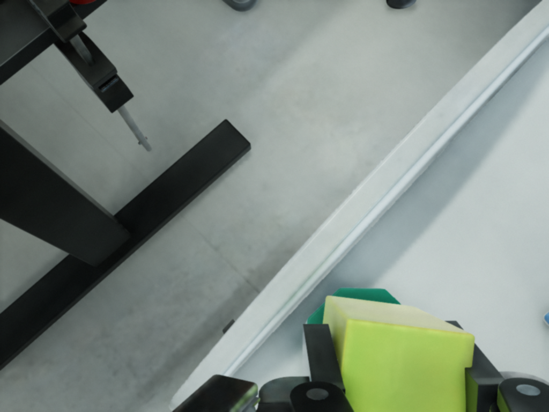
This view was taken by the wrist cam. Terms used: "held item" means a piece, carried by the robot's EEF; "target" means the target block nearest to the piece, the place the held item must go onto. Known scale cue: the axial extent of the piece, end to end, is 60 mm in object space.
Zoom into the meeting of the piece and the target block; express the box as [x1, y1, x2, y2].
[210, 162, 460, 412]
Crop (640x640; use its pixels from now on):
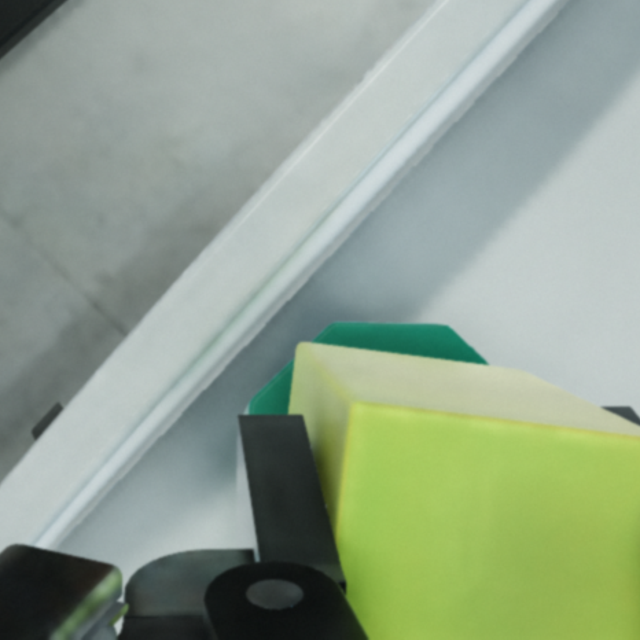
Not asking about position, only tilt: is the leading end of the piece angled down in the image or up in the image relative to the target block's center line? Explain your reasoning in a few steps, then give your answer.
Leading end at (397, 467)
50 mm back along its center line: (476, 557)
If it were straight, that would be at (464, 452)
The difference has a component of 105.0 px down in the image
At about 10.73 px/mm, that's 105.0 / 10.73 = 9.8 mm
Its back end leans asin(9.8 / 50) = 11° that way, so its leading end points up in the image
Answer: Up
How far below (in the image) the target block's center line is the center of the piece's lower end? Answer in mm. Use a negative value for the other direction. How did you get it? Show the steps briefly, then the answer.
Leading end at (397, 467), target block at (392, 465)
Gap along the axis ≈ 4.4 mm
Pushed straight on, it lands at (393, 468)
Its miss has a component of 2.7 px down in the image
Scale that way ≈ 7.84 px/mm
Offset = 2.7 / 7.84 = 0.3 mm
Answer: 0.3
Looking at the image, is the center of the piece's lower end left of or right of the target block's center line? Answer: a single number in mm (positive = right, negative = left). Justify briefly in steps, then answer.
Leading end at (397, 467), target block at (392, 465)
Gap along the axis ≈ 4.4 mm
Pushed straight on, it lands at (393, 468)
Its miss has a component of 0.9 px right
Scale that way ≈ 7.66 px/mm
Offset = 0.9 / 7.66 = 0.1 mm
Answer: 0.1
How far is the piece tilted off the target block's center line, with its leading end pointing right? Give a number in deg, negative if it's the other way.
-1
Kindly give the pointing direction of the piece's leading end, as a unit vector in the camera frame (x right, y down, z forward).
[0.00, 0.06, 1.00]
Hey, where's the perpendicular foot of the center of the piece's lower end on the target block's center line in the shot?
(396, 464)
